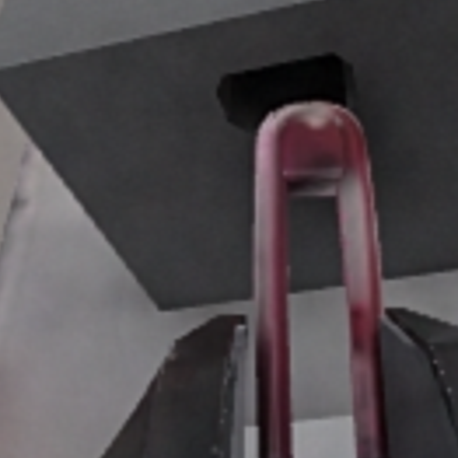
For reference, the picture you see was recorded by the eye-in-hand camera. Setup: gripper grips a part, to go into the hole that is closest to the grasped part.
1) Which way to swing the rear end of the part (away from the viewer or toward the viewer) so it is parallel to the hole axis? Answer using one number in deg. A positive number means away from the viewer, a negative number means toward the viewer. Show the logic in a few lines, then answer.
If it were straight, the part would be seen about 42° from end-on
It's seen about 53° from end-on
Its rear end leans 53 - 42 = 11° away from the viewer, so its leading end points toward the viewer
Final answer: -11
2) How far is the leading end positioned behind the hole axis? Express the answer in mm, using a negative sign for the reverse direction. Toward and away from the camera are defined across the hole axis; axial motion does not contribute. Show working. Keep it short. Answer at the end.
Leading end at [310, 110], hole at [287, 94]
Gap along the axis ≈ 1.3 mm
Pushed straight in, it lands at [310, 105]
Its miss has a component of 11.3 px away from the viewer
Scale that way ≈ 4.37 px/mm
Offset = 11.3 / 4.37 = 2.6 mm
Final answer: +2.6
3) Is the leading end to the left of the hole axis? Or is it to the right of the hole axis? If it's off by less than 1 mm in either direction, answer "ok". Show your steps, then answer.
Leading end at [310, 110], hole at [287, 94]
Gap along the axis ≈ 1.3 mm
Pushed straight in, it lands at [310, 105]
Its miss has a component of 22.3 px to the right
Scale that way ≈ 5.6 px/mm
Offset = 22.3 / 5.6 = 4.0 mm
Final answer: Right
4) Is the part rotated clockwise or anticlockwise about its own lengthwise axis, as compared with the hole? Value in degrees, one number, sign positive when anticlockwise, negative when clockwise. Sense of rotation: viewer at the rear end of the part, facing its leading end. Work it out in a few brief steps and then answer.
Across its leading end, its midline runs from [278, 110] to [341, 109]
Matched to the hole, that would run from [279, 115] to [341, 105]
So it's rolled about 13° clockwise
Final answer: -13
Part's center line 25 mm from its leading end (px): [315, 234]
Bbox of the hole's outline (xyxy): [215, 52, 358, 131]
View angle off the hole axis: 40 degrees
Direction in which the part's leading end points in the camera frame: [-0.02, -0.91, 0.41]
